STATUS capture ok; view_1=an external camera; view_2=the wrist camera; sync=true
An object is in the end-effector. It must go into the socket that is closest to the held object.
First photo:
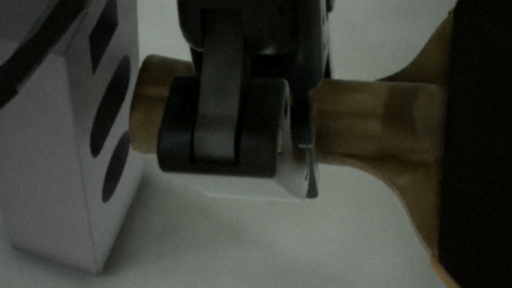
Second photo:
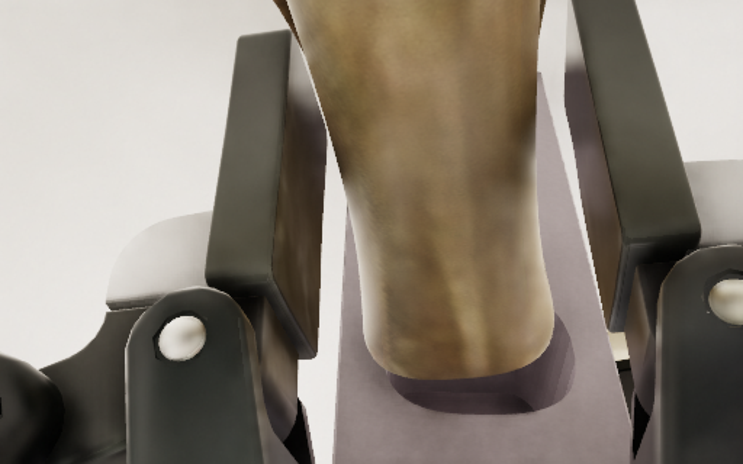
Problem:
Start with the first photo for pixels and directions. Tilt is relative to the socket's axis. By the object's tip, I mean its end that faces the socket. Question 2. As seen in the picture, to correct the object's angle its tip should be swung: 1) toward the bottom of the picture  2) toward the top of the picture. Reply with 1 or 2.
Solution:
2
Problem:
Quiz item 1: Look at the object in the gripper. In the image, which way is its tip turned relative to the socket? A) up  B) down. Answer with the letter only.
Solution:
B
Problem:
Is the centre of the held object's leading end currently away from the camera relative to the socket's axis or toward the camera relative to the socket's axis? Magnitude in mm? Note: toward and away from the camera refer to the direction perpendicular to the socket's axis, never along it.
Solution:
2.4 mm away
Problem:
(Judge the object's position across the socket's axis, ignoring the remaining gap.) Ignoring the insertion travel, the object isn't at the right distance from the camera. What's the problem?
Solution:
It's too far from the camera.
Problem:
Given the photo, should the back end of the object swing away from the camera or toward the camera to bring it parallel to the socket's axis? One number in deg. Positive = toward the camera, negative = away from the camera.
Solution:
-4
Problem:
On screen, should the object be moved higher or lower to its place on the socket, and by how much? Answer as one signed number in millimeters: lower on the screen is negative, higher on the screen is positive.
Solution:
-3.8 mm
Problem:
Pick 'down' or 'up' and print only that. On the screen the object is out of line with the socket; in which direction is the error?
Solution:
up
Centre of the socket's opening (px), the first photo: [111, 106]
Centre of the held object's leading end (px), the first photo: [141, 104]
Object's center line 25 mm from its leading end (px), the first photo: [213, 110]
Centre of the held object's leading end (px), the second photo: [457, 316]
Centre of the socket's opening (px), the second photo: [477, 348]
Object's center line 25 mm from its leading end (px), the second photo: [446, 234]
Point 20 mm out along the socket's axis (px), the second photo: [488, 275]
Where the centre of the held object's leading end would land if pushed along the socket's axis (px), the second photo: [453, 346]
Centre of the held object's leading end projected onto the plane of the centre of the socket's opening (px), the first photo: [116, 96]
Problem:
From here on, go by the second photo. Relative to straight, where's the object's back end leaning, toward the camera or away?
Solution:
It's leaning toward the camera.
